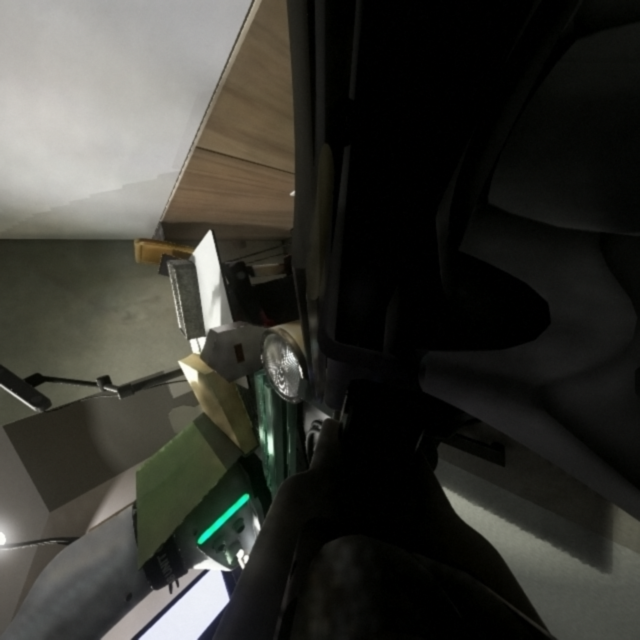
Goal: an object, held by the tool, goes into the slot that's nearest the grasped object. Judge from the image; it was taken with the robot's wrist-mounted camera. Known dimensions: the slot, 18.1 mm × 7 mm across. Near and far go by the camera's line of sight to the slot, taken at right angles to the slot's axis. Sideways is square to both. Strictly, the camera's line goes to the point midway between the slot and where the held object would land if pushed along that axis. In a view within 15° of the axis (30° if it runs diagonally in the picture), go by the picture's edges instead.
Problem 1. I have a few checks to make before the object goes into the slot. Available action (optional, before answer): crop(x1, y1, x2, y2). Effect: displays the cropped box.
crop(210, 300, 350, 440)
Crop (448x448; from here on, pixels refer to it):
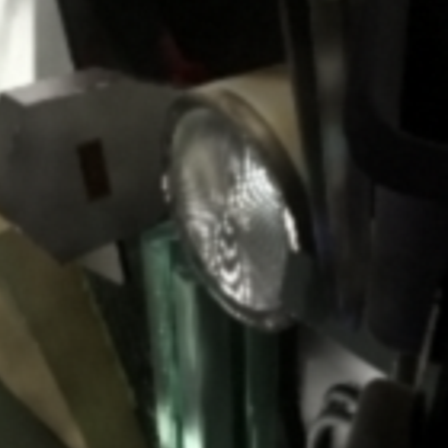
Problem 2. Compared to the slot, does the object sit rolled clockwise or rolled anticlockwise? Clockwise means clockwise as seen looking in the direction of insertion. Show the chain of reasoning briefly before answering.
Across its leading end, its midline runs from (279, 302) to (290, 248)
Matched to the slot, that would run from (287, 299) to (281, 251)
So it's rolled about 23° clockwise
So: Clockwise
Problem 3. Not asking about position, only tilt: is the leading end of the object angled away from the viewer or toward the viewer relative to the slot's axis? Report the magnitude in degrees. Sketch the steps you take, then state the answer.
Leading end at (284, 275)
10 mm back along its center line: (317, 293)
If it were straight, that would be at (316, 294)
The difference has a component of 0.5 px away from the viewer
At about 3.41 px/mm, that's 0.5 / 3.41 = 0.1 mm
Its back end leans asin(0.1 / 10) = 1° that way, so its leading end points toward the viewer
So: 1° toward
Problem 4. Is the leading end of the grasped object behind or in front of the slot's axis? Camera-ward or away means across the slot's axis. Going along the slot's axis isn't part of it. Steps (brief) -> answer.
Leading end at (284, 275), slot at (94, 170)
Gap along the axis ≈ 101.3 mm
Pushed straight in, it lands at (86, 158)
Its miss has a component of 13.7 px toward the viewer
Scale that way ≈ 2.88 px/mm
Offset = 13.7 / 2.88 = 4.8 mm
So: In front
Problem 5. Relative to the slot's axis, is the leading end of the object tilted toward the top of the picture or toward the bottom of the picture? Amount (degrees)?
1° down
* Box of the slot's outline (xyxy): [77, 140, 110, 200]
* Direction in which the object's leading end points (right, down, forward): [-0.71, -0.13, 0.69]
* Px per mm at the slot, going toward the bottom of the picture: 3.3
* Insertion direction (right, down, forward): [-0.69, -0.14, 0.71]
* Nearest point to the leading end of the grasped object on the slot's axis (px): (293, 291)
